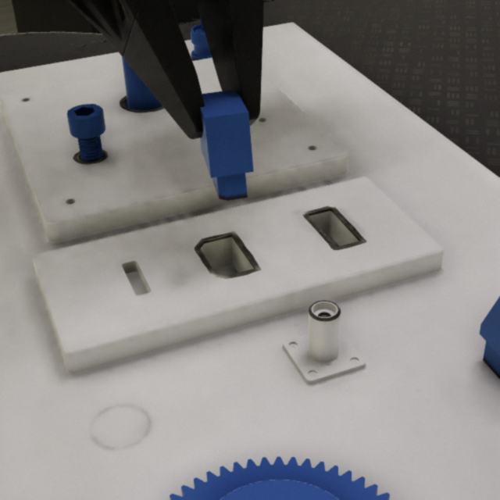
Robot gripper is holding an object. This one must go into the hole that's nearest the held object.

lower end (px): (229, 188)
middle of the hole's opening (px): (225, 255)
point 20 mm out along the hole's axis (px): (222, 199)
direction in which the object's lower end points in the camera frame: [0.08, 0.88, 0.48]
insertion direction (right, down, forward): [0.03, 0.82, 0.57]
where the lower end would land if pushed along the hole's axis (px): (232, 246)
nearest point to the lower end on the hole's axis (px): (222, 196)

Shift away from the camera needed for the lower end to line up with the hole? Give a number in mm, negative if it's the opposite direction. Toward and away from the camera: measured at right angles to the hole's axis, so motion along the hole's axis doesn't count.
-4.5

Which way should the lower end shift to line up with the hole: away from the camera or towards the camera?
towards

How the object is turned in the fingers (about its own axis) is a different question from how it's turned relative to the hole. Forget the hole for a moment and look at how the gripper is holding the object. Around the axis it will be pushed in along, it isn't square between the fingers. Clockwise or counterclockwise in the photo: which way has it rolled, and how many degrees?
clockwise, 12 degrees

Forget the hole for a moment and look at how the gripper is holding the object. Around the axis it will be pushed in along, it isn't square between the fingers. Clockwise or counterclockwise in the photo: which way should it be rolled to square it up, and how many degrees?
counterclockwise, 12 degrees

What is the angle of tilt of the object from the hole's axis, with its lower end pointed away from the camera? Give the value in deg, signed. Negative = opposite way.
-6

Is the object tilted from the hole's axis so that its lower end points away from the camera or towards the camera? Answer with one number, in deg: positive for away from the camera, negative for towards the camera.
-6

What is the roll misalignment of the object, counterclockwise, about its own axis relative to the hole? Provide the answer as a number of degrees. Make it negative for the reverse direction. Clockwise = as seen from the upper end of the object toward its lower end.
-11
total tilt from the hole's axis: 7 degrees
